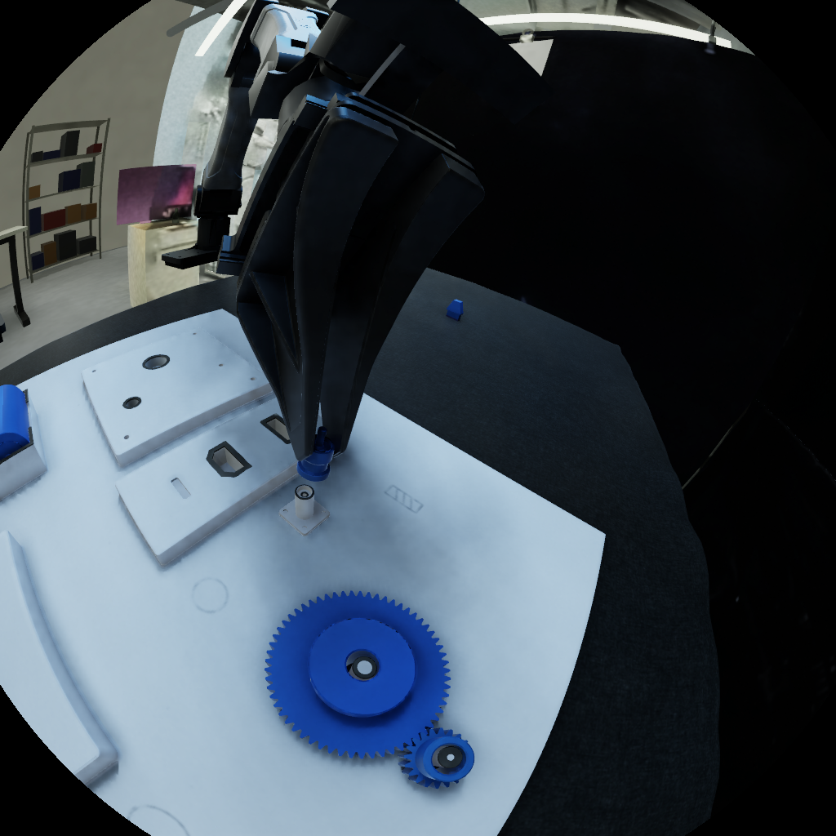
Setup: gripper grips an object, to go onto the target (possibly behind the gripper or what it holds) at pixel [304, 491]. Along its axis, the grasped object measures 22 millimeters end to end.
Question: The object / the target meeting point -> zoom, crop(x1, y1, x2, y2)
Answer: crop(230, 390, 360, 520)
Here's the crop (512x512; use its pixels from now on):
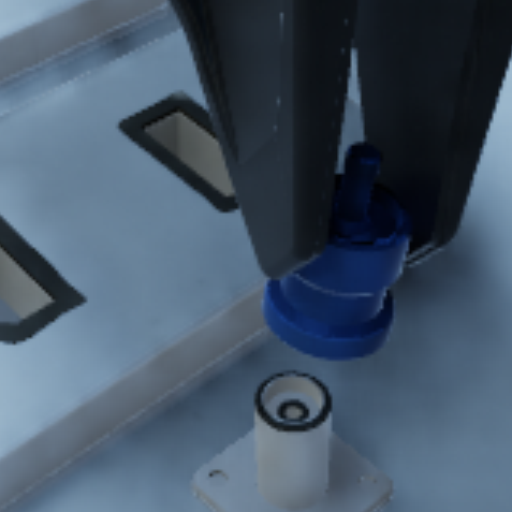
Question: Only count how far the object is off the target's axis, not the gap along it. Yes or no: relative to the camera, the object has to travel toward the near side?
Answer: Yes
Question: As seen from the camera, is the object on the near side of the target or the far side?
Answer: far
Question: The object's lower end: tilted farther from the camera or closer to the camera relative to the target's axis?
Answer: Closer
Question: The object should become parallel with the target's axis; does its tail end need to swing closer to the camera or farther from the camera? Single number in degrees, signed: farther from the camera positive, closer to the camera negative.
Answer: -7
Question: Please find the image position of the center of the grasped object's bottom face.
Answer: (326, 318)
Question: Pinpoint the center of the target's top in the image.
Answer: (293, 399)
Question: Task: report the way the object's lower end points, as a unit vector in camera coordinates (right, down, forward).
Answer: [-0.34, 0.84, 0.43]
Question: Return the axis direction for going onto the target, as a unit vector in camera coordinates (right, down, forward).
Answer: [-0.24, 0.79, 0.57]
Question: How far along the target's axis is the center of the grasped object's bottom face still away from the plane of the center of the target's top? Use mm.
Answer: 3.8 mm
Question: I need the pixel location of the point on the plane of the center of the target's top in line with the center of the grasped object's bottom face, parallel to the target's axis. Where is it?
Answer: (325, 341)
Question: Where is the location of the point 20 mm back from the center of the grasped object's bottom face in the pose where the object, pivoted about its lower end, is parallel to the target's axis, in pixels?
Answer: (335, 181)
